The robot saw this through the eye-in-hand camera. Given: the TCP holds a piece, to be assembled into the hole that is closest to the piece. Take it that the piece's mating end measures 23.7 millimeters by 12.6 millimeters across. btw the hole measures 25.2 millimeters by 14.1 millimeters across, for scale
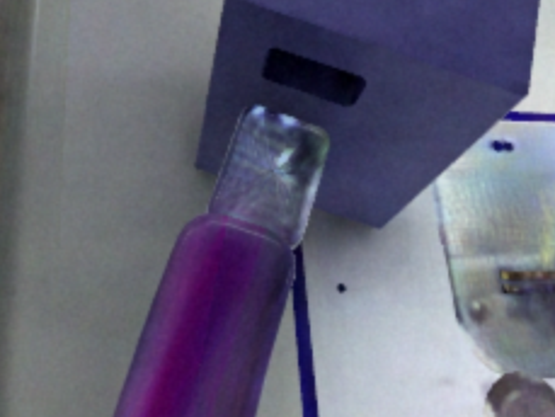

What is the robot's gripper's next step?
Swing the piece's tail end 4 degrees nearer to the camera, pivoting on its leading end. Shift the piece 2.8 mm to the right and 10.6 mm nearer to the camera. Then slide it straight in.
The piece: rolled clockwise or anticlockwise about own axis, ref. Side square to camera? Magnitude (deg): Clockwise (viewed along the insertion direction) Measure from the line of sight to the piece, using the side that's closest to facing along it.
clockwise, 4 degrees
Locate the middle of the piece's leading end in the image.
(286, 122)
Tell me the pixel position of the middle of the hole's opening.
(312, 78)
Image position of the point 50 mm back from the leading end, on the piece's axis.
(225, 311)
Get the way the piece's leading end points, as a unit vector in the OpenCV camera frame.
[0.29, -0.89, 0.35]
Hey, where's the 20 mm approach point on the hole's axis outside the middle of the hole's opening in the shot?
(291, 147)
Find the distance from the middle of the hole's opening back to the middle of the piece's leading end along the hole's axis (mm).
7.8 mm
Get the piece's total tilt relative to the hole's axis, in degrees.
4 degrees
